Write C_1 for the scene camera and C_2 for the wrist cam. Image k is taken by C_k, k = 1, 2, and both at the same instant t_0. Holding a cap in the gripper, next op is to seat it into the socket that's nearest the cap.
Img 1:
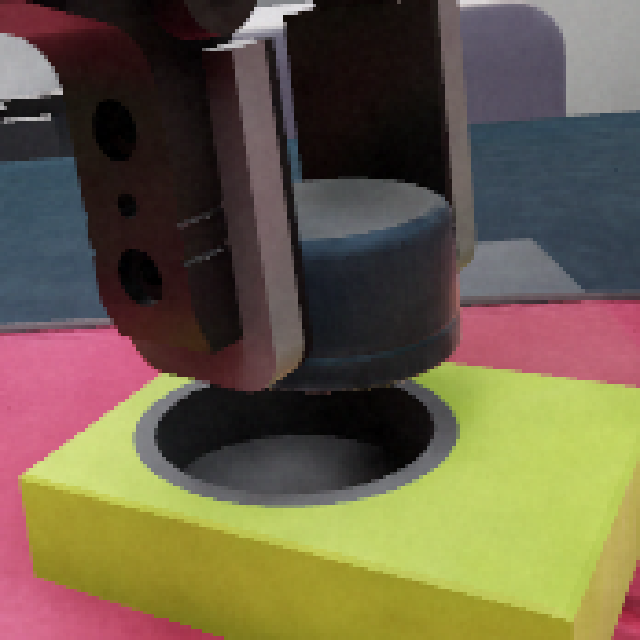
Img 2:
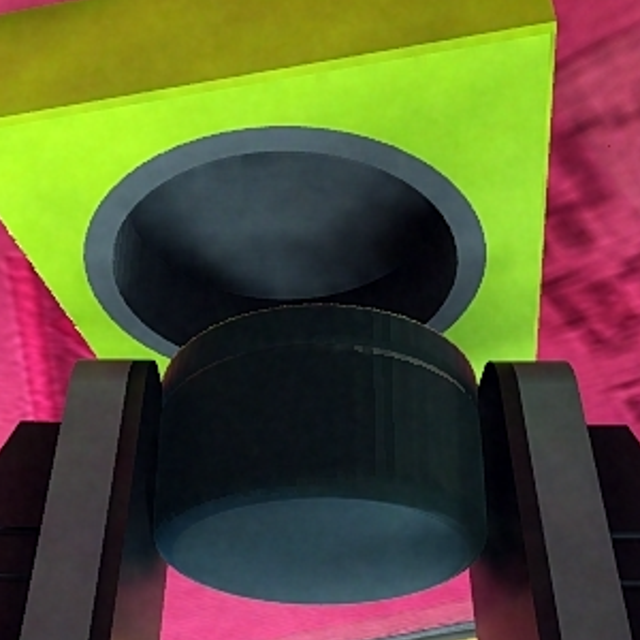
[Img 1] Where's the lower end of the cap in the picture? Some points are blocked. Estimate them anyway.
(329, 340)
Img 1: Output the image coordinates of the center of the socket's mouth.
(290, 424)
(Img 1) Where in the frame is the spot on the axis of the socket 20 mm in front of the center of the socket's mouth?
(279, 279)
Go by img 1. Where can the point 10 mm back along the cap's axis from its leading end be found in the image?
(323, 265)
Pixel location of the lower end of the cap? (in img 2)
(318, 394)
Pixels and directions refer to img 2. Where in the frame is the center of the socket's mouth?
(284, 278)
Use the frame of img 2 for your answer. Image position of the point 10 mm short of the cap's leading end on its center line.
(318, 483)
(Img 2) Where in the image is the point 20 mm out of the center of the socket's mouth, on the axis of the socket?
(284, 448)
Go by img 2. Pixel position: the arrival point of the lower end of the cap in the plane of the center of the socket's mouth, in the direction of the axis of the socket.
(316, 303)
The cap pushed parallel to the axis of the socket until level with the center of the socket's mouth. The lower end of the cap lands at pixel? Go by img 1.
(334, 422)
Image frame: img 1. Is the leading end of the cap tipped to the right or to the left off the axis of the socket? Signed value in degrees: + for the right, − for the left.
1
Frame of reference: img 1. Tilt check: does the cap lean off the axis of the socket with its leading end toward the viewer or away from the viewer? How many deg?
0°
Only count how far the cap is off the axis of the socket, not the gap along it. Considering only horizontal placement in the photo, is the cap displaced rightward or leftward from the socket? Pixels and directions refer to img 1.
It's displaced rightward.
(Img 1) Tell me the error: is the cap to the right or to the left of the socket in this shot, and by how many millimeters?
To the right, 5.5 millimeters
